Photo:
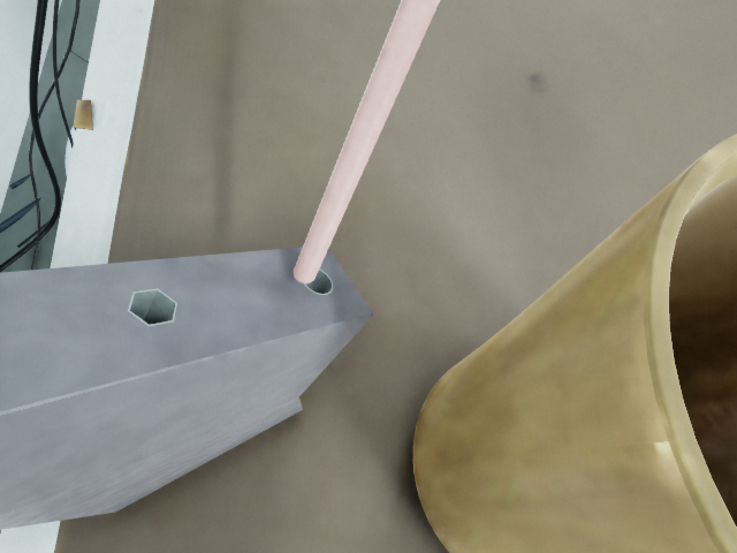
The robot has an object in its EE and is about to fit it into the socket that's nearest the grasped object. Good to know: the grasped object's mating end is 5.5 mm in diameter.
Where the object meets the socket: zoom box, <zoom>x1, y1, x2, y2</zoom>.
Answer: <zoom>220, 170, 400, 350</zoom>
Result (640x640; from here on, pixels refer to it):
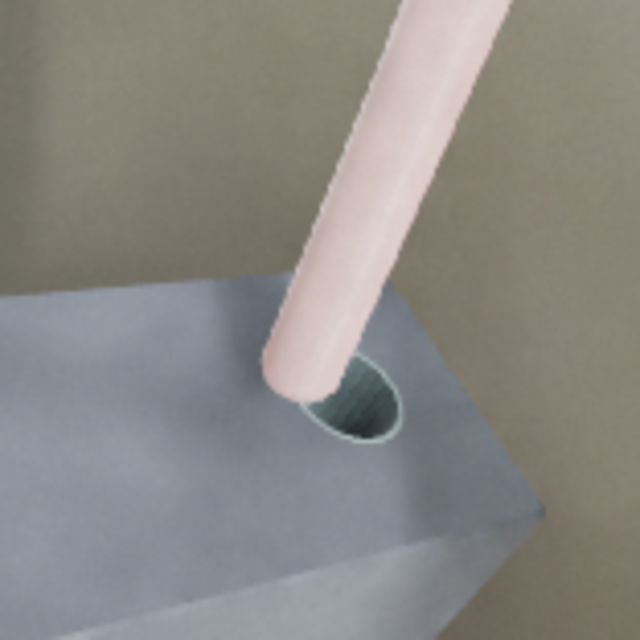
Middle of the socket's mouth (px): [346, 391]
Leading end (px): [293, 386]
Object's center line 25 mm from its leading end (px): [434, 55]
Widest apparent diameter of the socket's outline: 120 px
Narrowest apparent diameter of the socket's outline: 74 px
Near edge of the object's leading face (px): [278, 405]
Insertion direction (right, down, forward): [-0.53, 0.64, 0.56]
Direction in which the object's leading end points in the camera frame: [-0.39, 0.76, 0.52]
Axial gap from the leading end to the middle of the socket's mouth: 4 mm
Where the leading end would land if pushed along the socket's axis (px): [267, 423]
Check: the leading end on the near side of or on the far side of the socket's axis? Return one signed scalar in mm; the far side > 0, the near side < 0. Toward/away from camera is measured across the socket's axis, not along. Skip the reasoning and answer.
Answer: -8
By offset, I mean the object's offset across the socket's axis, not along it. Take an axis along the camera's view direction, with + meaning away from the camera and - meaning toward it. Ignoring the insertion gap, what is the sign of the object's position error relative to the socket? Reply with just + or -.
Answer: -
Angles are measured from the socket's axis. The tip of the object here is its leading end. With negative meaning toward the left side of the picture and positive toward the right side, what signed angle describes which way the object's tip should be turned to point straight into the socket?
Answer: -10°
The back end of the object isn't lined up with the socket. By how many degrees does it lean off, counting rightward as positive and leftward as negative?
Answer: -10°
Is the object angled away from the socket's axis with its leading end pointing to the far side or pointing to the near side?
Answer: Near side
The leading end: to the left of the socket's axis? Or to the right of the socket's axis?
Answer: Left
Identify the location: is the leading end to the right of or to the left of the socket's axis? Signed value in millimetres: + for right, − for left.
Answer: -3
